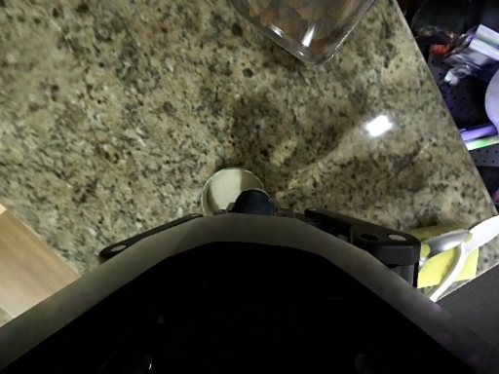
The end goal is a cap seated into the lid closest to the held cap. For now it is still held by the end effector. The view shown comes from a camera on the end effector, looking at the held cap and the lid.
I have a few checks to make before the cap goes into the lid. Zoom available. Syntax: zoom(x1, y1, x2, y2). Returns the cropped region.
zoom(160, 100, 360, 300)
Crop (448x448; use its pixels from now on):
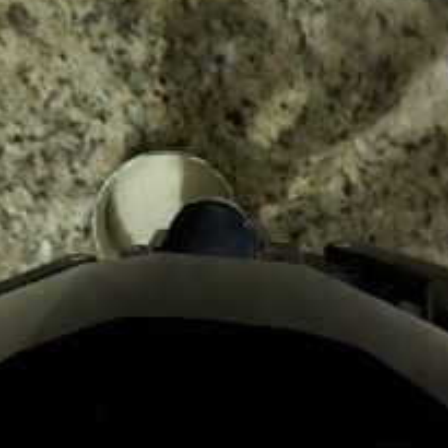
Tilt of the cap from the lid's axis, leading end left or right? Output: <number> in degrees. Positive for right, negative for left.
4
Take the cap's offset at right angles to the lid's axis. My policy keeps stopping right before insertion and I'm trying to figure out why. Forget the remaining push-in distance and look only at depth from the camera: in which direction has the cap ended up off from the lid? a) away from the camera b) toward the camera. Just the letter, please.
a
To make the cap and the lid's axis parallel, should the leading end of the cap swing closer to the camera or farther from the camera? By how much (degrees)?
1 degree closer
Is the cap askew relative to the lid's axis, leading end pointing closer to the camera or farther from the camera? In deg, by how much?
1 degree farther
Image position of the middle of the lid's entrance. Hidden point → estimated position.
[166, 225]
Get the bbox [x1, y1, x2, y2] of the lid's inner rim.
[95, 154, 236, 291]
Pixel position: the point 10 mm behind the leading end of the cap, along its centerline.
[210, 242]
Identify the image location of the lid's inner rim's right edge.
[237, 228]
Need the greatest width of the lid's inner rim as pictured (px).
142
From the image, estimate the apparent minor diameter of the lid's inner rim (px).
136
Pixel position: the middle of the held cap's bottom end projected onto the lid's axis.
[166, 227]
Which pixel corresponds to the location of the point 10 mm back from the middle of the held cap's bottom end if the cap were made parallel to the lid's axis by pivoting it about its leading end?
[211, 242]
